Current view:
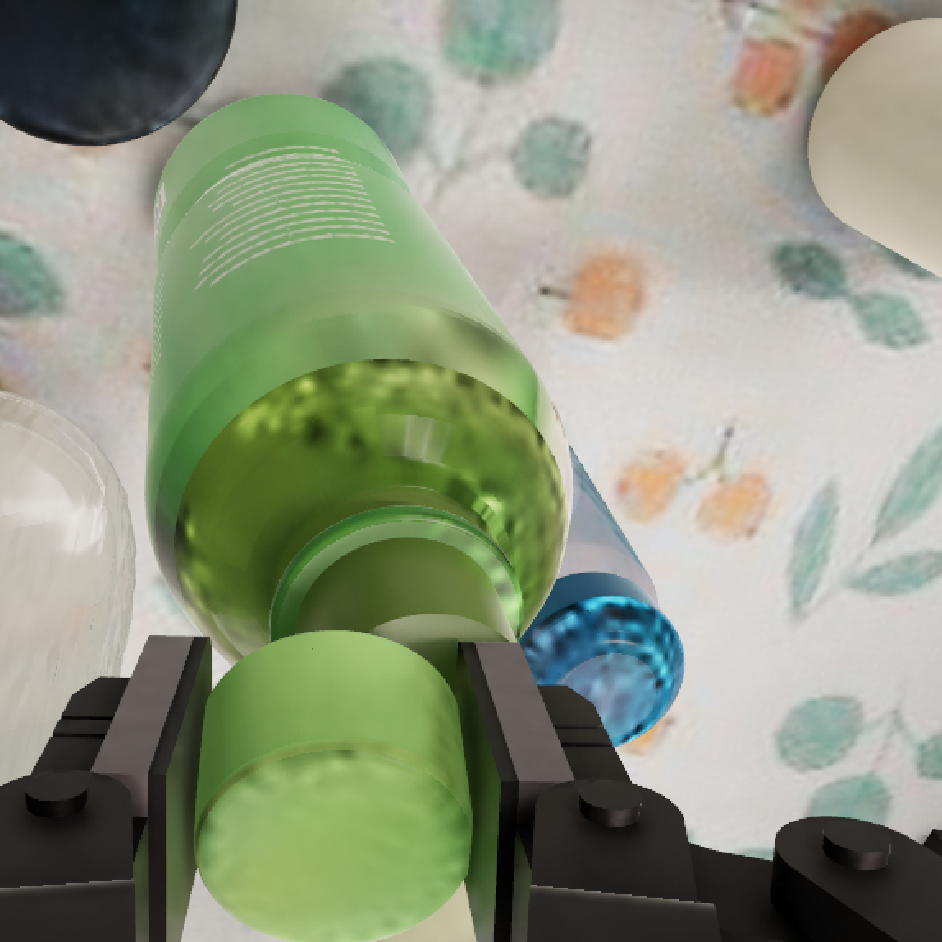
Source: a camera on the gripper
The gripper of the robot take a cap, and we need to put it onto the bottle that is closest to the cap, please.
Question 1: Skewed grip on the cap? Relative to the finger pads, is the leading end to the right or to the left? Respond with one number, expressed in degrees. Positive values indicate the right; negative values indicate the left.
-2
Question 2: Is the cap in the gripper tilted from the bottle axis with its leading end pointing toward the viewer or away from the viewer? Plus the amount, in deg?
toward, 4°
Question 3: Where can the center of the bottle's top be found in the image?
(422, 711)
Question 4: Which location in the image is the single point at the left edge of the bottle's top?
(310, 738)
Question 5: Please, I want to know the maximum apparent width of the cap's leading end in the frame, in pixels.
259 px
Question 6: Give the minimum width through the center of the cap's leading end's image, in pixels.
196 px
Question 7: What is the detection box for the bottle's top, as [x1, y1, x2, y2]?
[308, 614, 533, 801]
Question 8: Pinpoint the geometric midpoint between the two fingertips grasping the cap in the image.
(333, 743)
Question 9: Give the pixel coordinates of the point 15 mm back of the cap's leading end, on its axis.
(334, 834)
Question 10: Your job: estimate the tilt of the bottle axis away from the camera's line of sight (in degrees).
38°
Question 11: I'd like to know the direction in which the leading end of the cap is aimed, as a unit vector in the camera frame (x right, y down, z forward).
[-0.04, -0.48, 0.88]
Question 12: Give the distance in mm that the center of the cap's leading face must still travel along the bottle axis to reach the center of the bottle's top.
1.8 mm
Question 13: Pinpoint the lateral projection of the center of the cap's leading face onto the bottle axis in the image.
(424, 720)
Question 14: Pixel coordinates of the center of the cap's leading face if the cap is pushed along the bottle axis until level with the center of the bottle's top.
(329, 722)
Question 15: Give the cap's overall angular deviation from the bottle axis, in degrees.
7°
